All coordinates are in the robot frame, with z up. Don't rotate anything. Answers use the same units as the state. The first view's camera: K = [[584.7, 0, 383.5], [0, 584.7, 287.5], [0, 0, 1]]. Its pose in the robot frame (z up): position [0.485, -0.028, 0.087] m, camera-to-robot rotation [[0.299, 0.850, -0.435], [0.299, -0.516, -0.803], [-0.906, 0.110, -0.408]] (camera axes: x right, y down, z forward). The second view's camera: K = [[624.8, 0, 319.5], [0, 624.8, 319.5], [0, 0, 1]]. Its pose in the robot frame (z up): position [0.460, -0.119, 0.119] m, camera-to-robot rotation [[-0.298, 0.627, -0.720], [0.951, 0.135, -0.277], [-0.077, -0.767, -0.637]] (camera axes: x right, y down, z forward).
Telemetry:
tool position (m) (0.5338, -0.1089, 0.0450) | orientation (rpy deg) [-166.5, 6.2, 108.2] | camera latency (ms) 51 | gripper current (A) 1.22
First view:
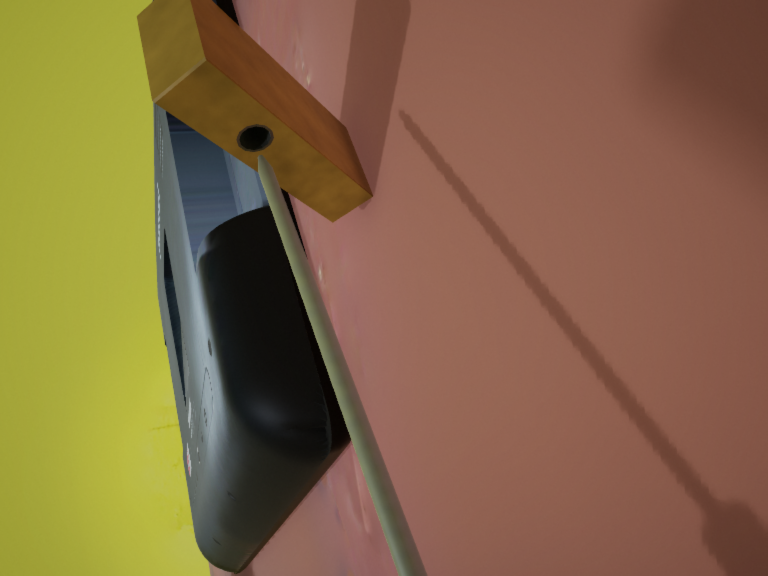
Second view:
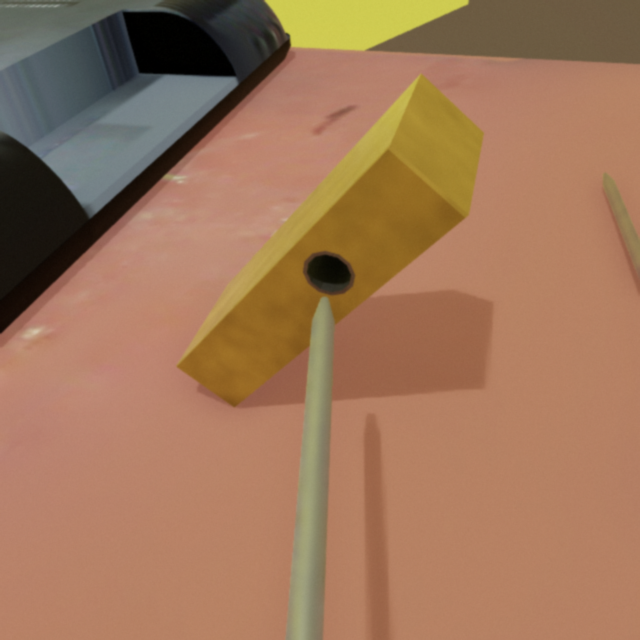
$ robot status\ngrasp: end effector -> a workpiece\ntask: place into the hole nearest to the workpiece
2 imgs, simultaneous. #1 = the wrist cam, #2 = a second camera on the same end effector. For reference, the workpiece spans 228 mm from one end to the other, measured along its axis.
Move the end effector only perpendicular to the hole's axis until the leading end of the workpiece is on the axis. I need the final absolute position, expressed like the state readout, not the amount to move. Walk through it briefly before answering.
Now at (0.5338, -0.1089, 0.0450)
Move by (0.0001, -0.0017, -0.0006)
x: 0.5338 + 0.0001 = 0.5339
y: -0.1089 - 0.0017 = -0.1106
z: 0.0450 - 0.0006 = 0.0444
So: (0.5339, -0.1106, 0.0444)
